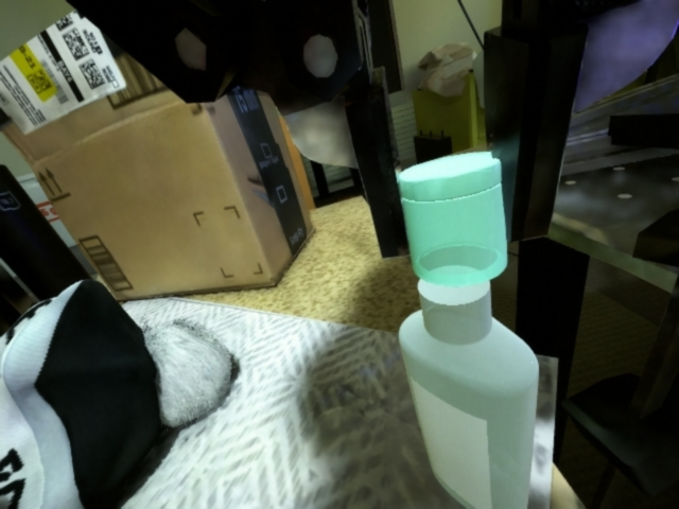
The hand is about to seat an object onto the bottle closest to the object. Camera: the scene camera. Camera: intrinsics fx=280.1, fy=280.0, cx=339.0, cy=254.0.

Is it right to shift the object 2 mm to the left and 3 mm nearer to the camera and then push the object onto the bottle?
No. Tilt the object's tail end 3.0 deg nearer to the camera, pivoting on its bottom. Then make that move, and slide it straight on.
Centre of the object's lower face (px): (457, 263)
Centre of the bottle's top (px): (452, 283)
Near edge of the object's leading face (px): (459, 287)
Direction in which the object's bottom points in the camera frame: [0.25, 0.89, 0.39]
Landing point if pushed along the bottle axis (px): (458, 276)
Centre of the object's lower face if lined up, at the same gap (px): (450, 269)
